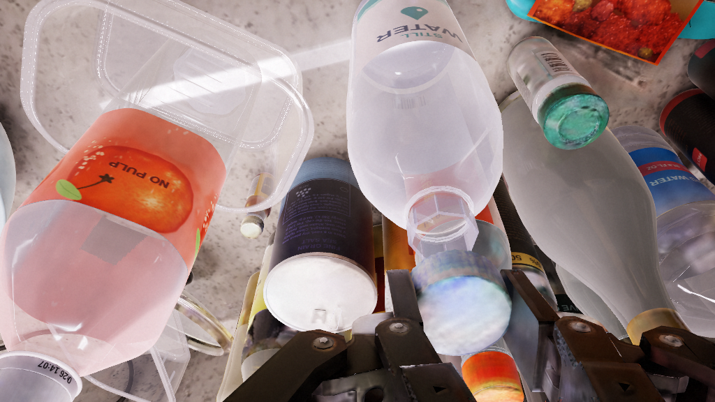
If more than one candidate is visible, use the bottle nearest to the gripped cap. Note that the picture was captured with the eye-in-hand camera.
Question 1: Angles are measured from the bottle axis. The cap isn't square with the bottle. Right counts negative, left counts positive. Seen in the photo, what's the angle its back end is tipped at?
-3°
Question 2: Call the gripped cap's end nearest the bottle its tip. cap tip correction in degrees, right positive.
3
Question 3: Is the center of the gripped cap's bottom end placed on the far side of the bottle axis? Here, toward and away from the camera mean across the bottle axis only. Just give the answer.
No
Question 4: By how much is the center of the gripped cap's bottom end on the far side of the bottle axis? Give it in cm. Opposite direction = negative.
-0.6
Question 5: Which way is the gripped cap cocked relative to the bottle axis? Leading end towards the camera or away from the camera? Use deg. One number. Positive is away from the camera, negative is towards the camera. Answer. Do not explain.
10
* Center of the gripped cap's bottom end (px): (452, 290)
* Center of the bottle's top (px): (443, 238)
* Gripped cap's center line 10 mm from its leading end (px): (458, 309)
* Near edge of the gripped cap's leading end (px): (444, 249)
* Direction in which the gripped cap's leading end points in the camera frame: [0.00, -0.46, 0.89]
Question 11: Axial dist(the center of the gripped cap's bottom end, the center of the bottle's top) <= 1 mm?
No
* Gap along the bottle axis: 3.3 cm
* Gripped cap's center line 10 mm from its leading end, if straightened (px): (457, 313)
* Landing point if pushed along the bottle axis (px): (440, 226)
